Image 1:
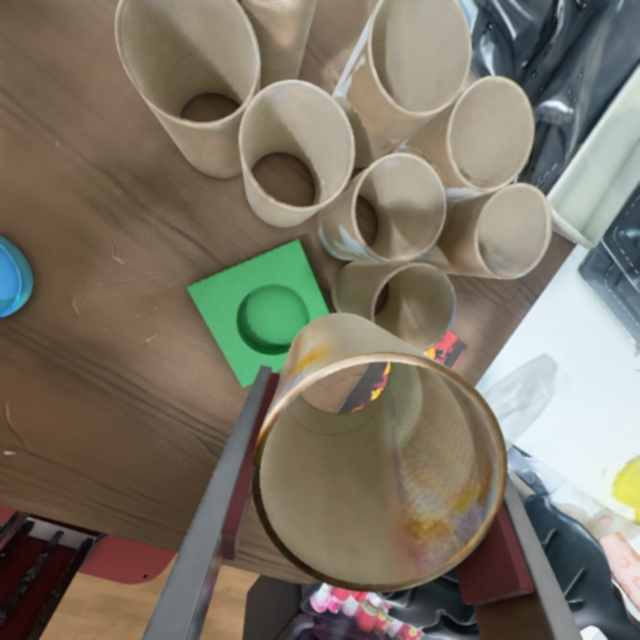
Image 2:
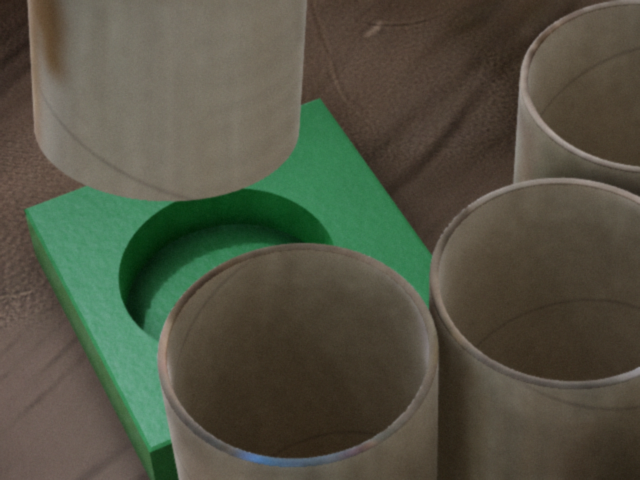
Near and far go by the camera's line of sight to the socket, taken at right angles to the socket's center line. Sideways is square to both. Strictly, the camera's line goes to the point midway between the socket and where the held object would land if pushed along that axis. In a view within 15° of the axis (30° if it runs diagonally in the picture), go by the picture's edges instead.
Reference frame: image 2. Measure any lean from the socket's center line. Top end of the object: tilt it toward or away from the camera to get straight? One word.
toward
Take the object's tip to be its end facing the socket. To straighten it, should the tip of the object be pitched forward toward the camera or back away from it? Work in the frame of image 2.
The tip should be pitched back away from the camera.
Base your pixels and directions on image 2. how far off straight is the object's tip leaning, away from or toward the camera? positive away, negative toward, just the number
-11°
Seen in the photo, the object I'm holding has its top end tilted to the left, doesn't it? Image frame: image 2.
No
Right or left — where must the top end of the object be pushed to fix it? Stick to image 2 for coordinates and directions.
It must be pushed to the left.
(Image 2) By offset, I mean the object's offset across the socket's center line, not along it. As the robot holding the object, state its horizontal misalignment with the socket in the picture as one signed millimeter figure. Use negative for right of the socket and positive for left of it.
+10 mm
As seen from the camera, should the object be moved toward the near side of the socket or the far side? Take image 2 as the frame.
far
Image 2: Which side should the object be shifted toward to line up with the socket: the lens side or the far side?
the far side
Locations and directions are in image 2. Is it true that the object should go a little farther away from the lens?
Yes
